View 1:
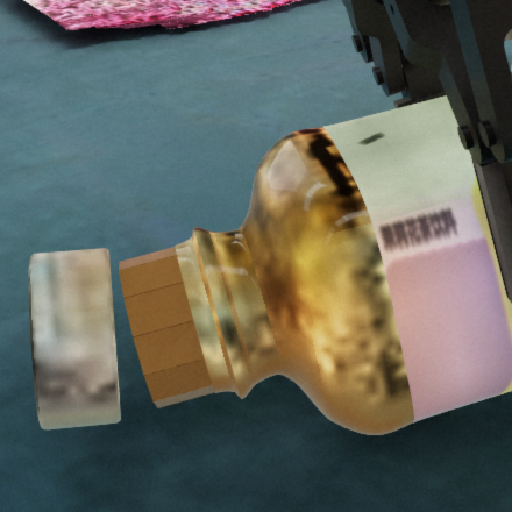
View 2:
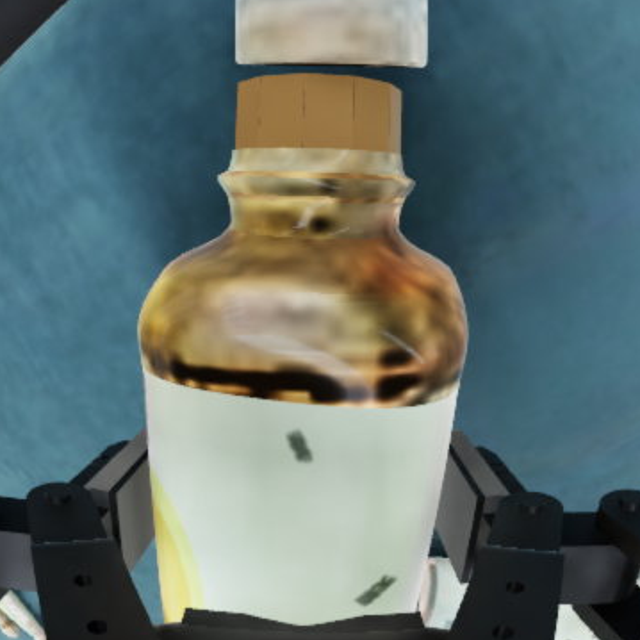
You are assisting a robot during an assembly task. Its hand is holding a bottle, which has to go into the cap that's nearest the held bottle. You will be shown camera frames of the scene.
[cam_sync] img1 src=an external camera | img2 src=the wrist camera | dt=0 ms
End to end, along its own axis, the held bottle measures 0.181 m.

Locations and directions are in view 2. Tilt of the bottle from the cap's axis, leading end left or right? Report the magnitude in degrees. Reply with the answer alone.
0°
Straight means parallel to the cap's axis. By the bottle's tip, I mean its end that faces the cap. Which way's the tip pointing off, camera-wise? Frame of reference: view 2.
Away from the camera.
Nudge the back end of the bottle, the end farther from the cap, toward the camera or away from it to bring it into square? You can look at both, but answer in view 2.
Away from it
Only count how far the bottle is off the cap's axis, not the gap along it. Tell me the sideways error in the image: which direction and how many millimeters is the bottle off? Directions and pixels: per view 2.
Left, 2.5 mm
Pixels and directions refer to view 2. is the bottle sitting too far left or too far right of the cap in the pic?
too far left
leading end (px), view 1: [137, 334]
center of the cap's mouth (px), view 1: [115, 335]
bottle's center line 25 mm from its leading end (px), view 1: [241, 305]
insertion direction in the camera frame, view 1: [-0.99, 0.07, -0.15]
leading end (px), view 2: [318, 89]
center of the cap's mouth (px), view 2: [330, 64]
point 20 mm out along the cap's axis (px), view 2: [329, 157]
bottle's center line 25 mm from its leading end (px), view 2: [315, 207]
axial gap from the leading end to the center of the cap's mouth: 0.52 cm
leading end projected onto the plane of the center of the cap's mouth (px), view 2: [319, 64]
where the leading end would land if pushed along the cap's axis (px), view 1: [115, 336]
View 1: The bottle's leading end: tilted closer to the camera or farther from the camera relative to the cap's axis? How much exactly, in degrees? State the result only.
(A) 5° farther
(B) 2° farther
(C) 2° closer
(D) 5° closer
A
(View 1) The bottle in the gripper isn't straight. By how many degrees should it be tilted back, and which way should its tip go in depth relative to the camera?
5°, tip toward the camera
